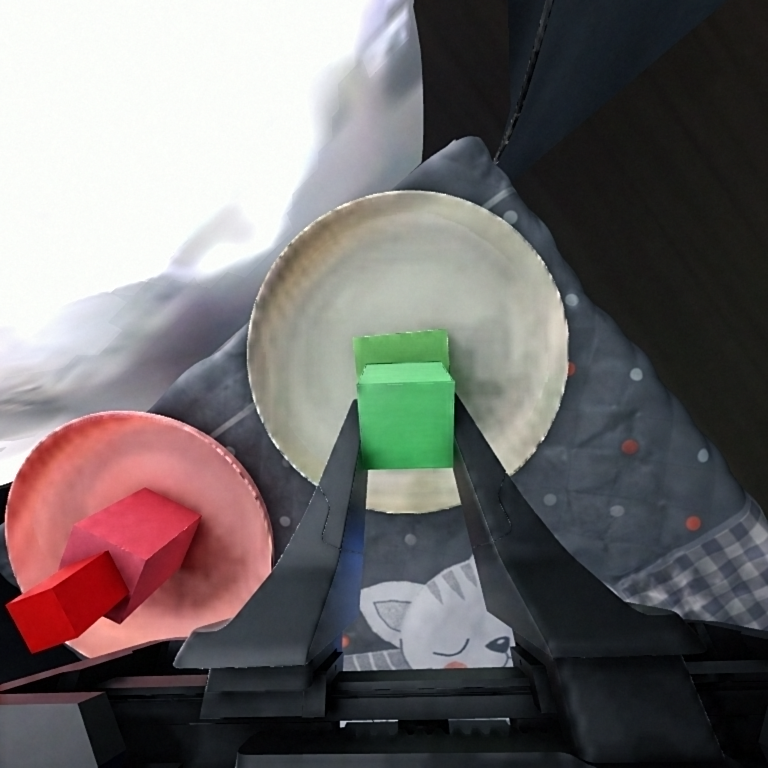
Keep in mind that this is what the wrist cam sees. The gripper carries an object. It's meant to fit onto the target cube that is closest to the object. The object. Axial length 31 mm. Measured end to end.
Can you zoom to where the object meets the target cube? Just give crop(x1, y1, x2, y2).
crop(350, 310, 530, 490)
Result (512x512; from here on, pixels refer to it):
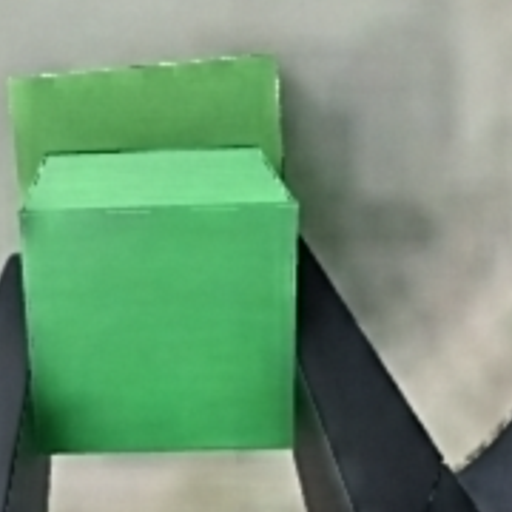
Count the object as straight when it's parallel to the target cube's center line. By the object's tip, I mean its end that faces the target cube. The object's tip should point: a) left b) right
b
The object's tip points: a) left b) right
a
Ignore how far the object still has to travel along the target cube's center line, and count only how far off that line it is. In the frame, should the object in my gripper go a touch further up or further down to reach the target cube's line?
up
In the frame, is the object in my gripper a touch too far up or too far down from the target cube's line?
down
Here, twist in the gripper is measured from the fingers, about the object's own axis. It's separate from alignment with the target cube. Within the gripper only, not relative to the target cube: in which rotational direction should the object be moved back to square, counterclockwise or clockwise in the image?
Counterclockwise
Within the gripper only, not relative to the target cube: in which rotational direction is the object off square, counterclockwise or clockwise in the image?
Clockwise
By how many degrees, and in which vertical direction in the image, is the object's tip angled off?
10° up
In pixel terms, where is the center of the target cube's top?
[151, 199]
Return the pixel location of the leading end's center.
[153, 248]
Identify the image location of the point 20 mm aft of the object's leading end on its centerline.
[158, 298]
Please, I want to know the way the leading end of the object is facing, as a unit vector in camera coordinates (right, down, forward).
[0.03, -0.27, 0.96]
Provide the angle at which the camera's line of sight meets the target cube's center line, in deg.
6
